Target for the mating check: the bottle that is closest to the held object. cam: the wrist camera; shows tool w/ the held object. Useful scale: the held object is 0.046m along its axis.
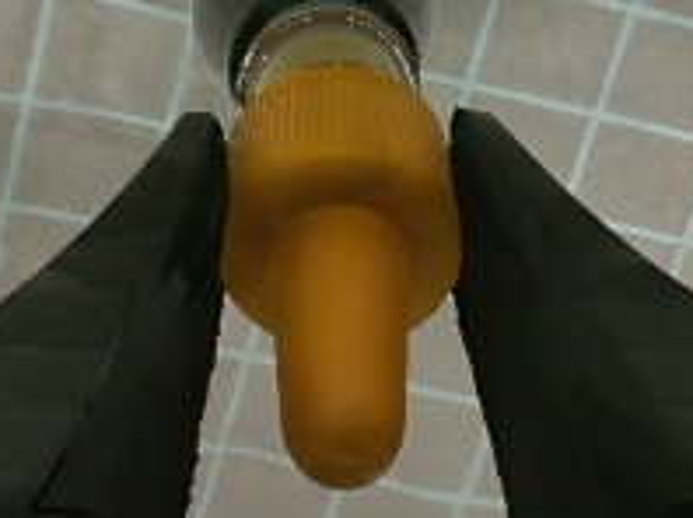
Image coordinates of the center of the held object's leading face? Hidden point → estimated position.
(336, 160)
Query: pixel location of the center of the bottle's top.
(335, 143)
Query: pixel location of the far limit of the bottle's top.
(347, 222)
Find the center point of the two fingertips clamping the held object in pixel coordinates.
(337, 167)
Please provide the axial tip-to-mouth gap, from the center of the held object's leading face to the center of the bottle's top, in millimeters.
4.8 mm
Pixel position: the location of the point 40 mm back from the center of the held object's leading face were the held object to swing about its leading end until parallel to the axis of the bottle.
(368, 361)
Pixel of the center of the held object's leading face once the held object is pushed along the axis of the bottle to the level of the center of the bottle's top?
(334, 144)
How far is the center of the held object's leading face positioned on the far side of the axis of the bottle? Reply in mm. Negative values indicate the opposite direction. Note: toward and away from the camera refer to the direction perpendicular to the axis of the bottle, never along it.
0.2
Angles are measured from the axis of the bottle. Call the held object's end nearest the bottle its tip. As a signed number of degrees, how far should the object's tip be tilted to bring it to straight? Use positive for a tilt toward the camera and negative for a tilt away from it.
-8.2°
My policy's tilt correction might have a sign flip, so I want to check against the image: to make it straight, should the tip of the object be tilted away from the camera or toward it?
The tip should be tilted away from the camera.
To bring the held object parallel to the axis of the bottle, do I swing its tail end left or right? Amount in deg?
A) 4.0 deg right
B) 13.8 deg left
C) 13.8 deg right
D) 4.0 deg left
A
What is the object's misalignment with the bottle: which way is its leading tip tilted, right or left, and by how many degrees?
Right, 4.0 degrees
